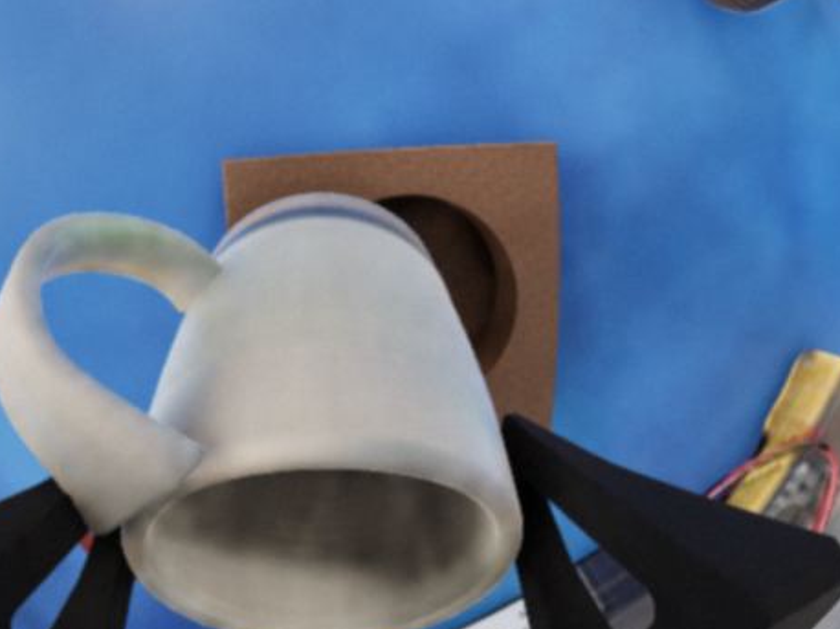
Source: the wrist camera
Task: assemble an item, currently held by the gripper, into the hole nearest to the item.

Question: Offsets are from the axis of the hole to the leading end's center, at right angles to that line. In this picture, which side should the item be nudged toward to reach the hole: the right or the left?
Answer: It should be nudged toward the right.
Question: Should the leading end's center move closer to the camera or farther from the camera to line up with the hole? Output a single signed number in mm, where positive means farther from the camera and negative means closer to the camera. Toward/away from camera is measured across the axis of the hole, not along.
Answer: +14
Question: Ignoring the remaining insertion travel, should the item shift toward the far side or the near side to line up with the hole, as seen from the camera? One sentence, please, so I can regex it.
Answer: It should shift toward the far side.
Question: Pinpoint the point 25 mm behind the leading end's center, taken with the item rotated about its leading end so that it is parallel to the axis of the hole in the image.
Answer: [320, 330]
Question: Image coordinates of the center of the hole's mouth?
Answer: [410, 308]
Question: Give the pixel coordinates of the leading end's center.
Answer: [320, 308]
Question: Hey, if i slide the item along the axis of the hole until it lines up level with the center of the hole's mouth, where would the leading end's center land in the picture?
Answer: [320, 298]
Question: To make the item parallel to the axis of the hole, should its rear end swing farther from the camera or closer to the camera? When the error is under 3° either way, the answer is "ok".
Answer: closer
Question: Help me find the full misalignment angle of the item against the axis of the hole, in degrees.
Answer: 14.9
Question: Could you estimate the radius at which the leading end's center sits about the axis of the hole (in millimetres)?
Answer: 33
